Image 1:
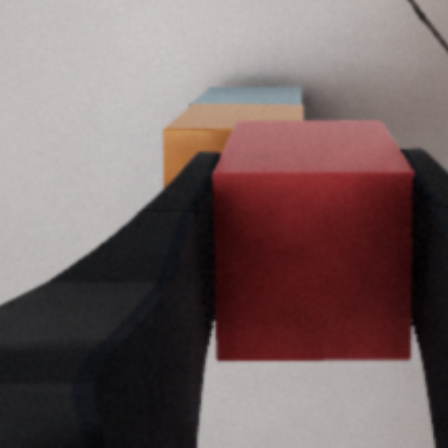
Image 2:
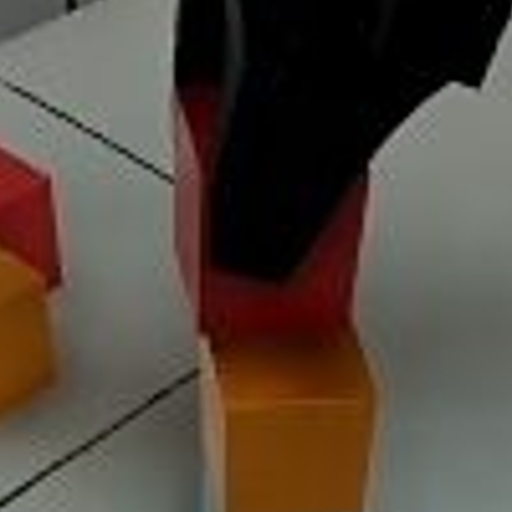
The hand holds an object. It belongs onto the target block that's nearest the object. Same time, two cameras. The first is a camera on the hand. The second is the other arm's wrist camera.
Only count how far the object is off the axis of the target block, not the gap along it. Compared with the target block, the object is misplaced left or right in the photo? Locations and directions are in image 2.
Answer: Left

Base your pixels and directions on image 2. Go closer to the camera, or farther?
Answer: Closer.

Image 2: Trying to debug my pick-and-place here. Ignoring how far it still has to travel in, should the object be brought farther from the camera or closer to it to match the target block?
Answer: Closer

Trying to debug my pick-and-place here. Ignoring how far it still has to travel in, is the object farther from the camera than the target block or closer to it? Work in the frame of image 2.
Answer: Farther
